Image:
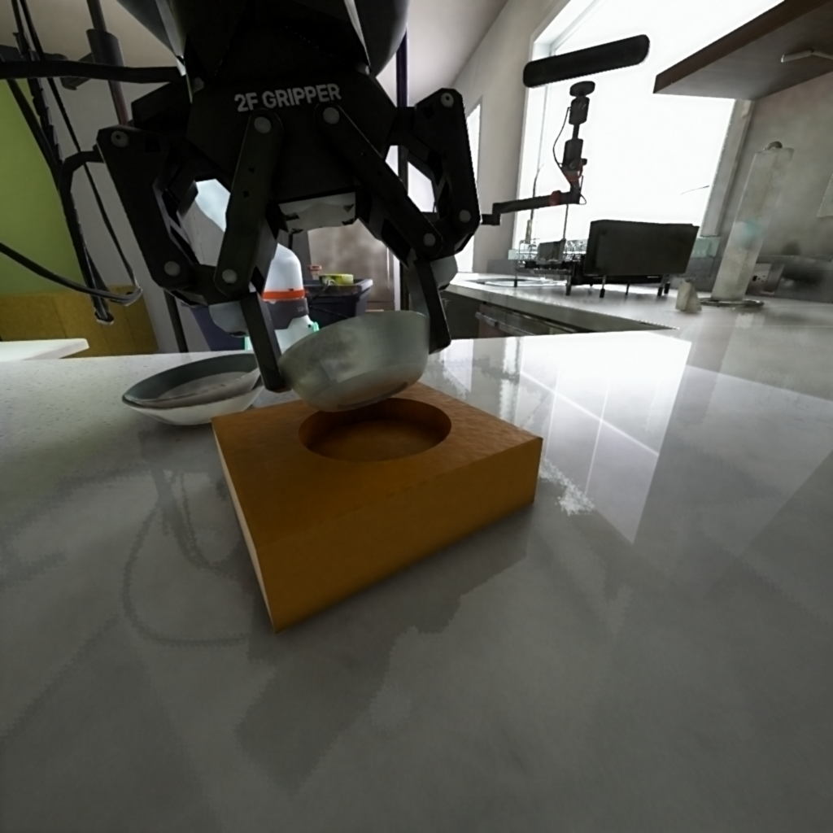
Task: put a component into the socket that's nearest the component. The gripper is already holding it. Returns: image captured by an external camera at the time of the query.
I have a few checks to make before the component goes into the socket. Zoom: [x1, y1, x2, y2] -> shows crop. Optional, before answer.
[240, 270, 520, 550]
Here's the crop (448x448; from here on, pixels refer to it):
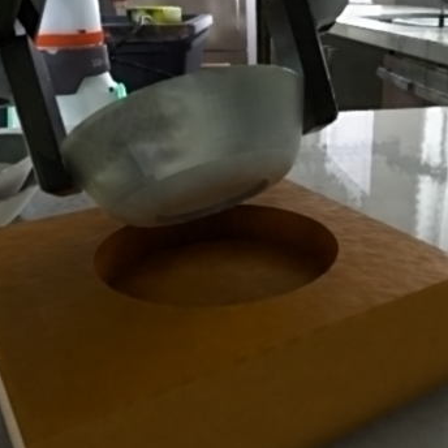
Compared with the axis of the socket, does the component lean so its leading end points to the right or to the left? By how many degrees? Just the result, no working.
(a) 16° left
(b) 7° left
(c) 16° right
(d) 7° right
c
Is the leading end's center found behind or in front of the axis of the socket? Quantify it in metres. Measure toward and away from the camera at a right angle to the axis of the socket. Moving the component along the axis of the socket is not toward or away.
in front, 0.0004 m
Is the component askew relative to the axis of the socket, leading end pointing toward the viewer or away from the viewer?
toward
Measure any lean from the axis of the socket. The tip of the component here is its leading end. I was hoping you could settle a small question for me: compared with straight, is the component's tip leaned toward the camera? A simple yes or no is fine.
Yes
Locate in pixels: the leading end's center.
(212, 202)
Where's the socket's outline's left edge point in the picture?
(94, 252)
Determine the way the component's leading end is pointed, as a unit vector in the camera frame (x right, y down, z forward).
[0.34, 0.93, -0.10]
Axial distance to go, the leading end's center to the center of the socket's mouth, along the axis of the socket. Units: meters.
0.0133 m
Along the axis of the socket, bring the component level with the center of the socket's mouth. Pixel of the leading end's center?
(215, 246)
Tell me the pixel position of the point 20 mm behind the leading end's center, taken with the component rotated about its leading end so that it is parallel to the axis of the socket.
(208, 129)
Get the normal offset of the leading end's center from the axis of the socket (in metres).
0.0010 m
